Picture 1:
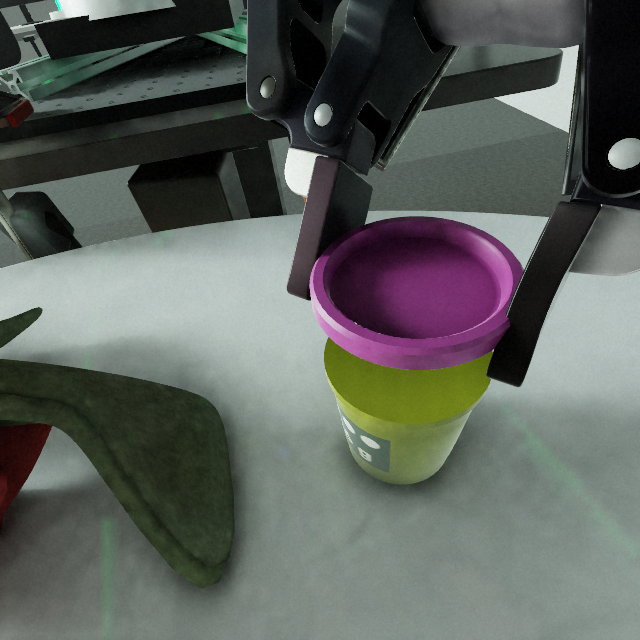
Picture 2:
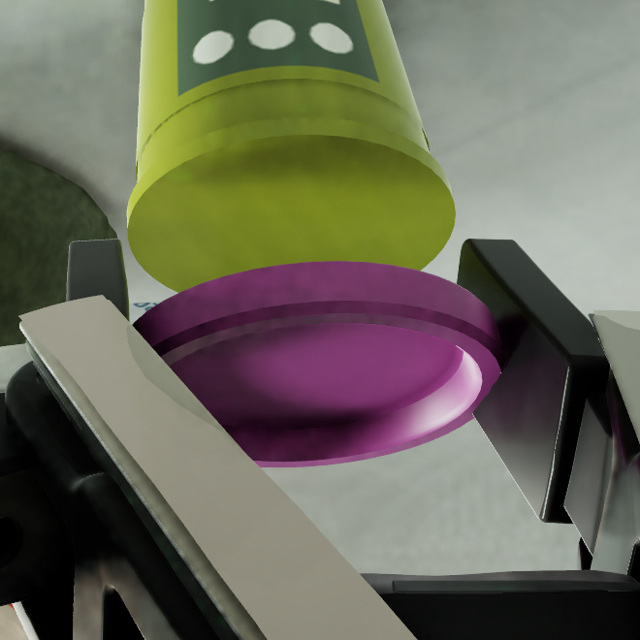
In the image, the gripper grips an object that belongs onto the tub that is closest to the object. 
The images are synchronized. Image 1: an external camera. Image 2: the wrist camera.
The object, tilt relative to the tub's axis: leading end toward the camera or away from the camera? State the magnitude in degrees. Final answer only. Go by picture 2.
toward, 1°

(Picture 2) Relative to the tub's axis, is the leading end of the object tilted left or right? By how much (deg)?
left, 1°

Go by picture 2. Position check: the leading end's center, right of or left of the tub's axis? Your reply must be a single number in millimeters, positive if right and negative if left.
0.4

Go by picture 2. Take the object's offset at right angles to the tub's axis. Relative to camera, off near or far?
Near

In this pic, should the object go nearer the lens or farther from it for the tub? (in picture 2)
Farther

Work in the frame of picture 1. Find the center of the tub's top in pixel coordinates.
(405, 350)

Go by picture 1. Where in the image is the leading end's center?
(411, 290)

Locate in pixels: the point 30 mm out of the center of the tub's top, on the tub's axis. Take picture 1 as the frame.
(408, 263)

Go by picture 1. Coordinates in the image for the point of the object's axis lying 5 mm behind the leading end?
(412, 274)

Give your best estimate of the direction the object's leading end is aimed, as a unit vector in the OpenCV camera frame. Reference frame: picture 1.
[0.12, 0.70, 0.71]

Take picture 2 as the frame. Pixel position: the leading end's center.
(303, 354)

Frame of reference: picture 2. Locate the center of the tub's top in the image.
(290, 232)

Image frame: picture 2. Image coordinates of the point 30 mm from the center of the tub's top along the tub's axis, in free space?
(307, 430)

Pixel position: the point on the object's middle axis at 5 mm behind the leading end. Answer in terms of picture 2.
(307, 390)

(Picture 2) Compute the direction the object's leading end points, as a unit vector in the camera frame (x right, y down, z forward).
[-0.03, -0.82, 0.56]

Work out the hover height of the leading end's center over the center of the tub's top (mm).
20.4 mm

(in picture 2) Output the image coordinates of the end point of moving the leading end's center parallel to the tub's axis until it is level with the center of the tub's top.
(292, 224)

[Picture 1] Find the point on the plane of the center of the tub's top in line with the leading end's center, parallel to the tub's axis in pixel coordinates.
(408, 345)

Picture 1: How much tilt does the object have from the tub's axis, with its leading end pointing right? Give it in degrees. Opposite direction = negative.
-1
